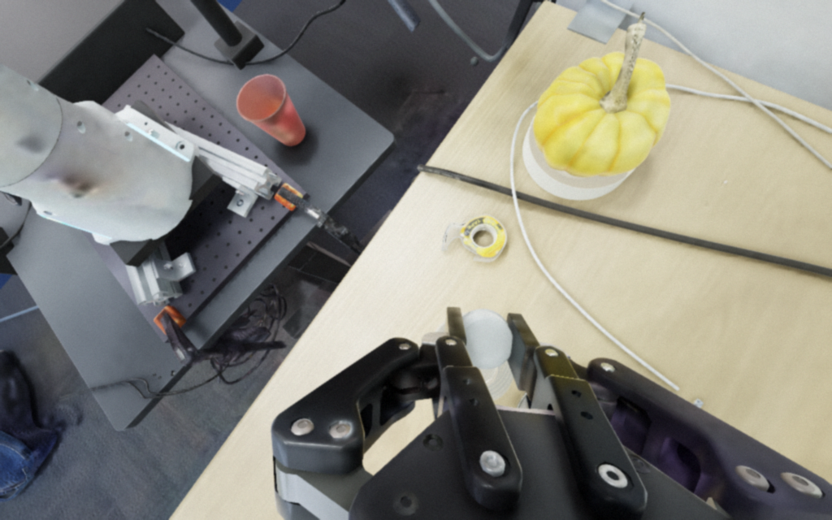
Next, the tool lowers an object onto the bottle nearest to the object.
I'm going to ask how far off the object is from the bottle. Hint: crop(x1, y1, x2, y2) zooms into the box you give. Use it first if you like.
crop(400, 250, 570, 420)
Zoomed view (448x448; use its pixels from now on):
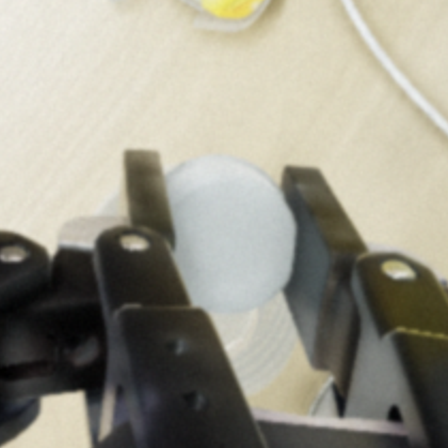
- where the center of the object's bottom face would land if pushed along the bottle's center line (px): [210, 221]
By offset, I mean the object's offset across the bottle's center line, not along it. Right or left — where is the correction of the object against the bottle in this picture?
Left
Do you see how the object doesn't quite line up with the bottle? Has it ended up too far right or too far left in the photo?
It's ended up too far right.
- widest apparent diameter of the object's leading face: 147 px
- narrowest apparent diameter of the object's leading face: 143 px
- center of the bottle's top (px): [197, 300]
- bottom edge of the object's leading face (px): [217, 297]
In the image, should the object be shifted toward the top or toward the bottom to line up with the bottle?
Toward the bottom
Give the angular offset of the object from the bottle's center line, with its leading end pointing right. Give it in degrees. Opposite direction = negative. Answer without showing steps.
-4.3
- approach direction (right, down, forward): [0.14, 0.20, 0.97]
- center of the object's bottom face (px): [217, 226]
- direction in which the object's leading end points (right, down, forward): [0.06, -0.05, 1.00]
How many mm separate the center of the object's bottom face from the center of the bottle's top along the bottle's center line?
Unclear from nearly end-on: about 7 to 27 mm. A side view would help.
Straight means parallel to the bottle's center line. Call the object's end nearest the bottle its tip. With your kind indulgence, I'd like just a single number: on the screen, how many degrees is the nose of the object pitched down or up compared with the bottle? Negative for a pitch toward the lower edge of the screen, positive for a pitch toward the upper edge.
+14.3°
